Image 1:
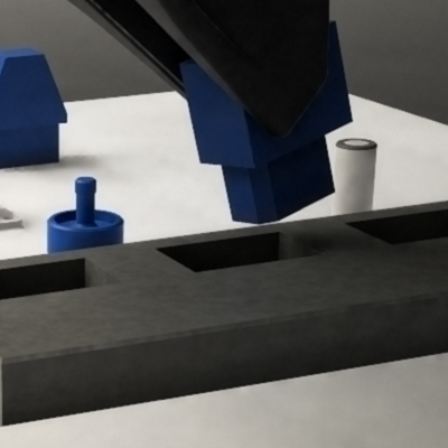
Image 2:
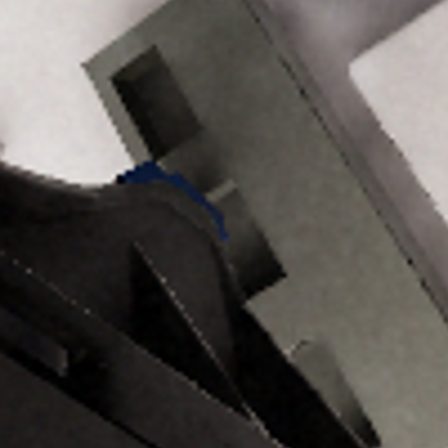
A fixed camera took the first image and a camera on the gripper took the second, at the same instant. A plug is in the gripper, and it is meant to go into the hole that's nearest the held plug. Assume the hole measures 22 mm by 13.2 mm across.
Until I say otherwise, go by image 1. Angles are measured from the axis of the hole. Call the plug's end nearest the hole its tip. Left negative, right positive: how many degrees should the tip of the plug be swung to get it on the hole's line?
-12.9°
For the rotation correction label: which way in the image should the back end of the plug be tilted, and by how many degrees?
Right, 12.9°
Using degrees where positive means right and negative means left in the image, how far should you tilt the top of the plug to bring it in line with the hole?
12.9°
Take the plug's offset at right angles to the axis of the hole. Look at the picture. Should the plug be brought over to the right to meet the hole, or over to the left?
left
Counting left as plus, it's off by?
-7.1 mm
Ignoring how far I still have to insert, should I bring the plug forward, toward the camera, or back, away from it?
I should bring it forward.
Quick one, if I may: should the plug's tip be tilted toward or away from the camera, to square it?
Toward
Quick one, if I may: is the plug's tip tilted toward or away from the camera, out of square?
Away
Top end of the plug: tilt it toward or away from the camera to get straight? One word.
away
